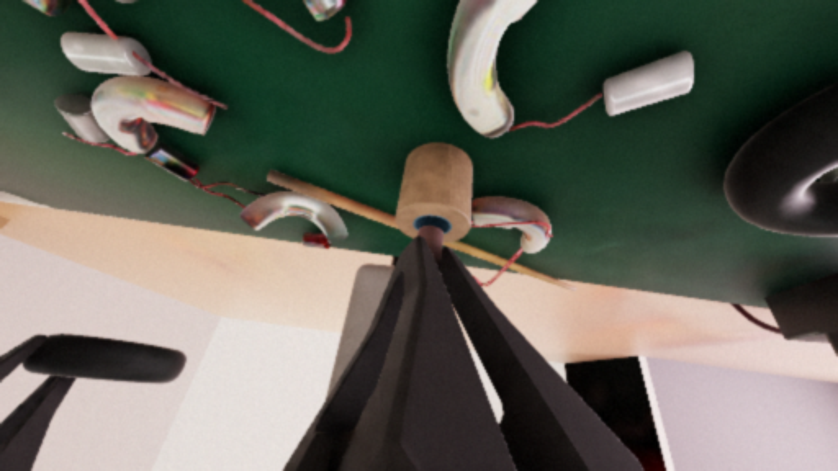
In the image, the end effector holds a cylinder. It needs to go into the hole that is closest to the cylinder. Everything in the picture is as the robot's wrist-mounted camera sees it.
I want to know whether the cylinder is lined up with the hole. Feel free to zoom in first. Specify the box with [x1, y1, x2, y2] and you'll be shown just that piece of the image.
[340, 130, 510, 300]
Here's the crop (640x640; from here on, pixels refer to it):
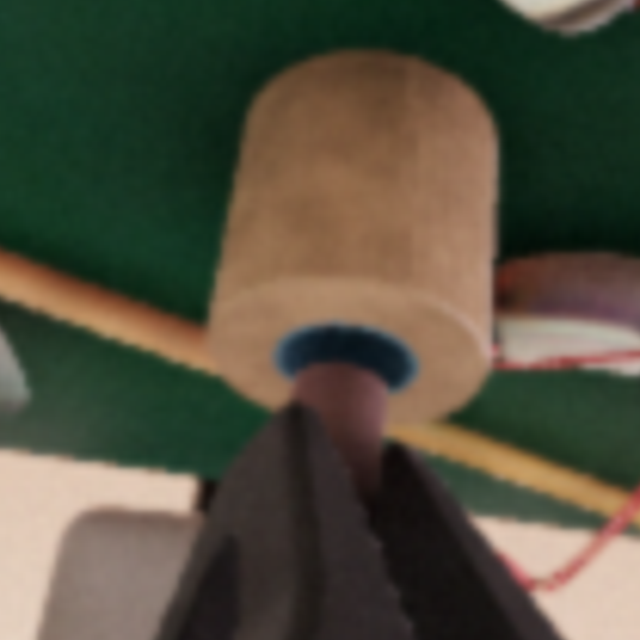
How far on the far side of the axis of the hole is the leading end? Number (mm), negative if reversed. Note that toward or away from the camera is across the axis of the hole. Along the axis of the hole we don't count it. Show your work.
Leading end at [340, 386], hole at [345, 363]
Gap along the axis ≈ 2.7 mm
Pushed straight in, it lands at [343, 365]
Its miss has a component of 2.5 px further from the camera
Scale that way ≈ 4.59 px/mm
Offset = 2.5 / 4.59 = 0.5 mm
Answer: 0.5
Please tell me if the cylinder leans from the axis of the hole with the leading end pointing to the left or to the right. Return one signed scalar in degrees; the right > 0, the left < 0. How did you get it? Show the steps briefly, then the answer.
Leading end at [340, 386]
10 mm back along its center line: [329, 464]
If it were straight, that would be at [331, 468]
The difference has a component of 2.9 px to the left
At about 9.47 px/mm, that's 2.9 / 9.47 = 0.3 mm
Its back end leans asin(0.3 / 10) = 2° that way, so its leading end points to the right
Answer: 2
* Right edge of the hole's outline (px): [412, 370]
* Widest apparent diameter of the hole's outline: 133 px
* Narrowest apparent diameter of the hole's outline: 68 px
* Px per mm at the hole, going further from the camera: 4.6
